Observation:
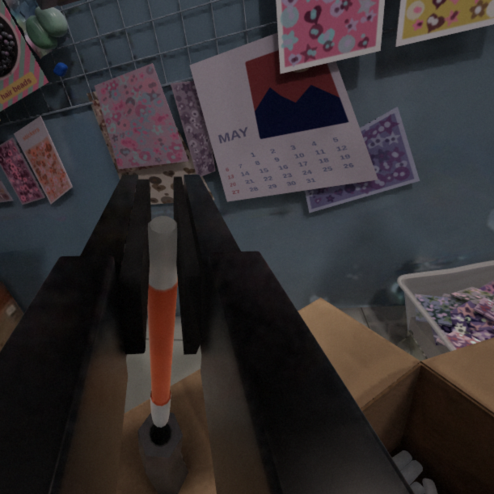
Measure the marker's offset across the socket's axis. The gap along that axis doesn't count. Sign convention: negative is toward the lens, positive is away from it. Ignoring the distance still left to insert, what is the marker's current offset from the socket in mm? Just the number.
-2.5

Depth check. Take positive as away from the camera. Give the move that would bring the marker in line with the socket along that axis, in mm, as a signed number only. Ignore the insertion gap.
+2.5

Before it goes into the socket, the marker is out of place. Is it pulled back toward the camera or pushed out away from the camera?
Pulled back

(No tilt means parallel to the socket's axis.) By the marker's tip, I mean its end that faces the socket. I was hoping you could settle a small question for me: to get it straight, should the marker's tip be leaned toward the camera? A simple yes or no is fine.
Yes

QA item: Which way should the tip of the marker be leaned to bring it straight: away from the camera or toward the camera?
The tip should be leaned 9° toward the camera.
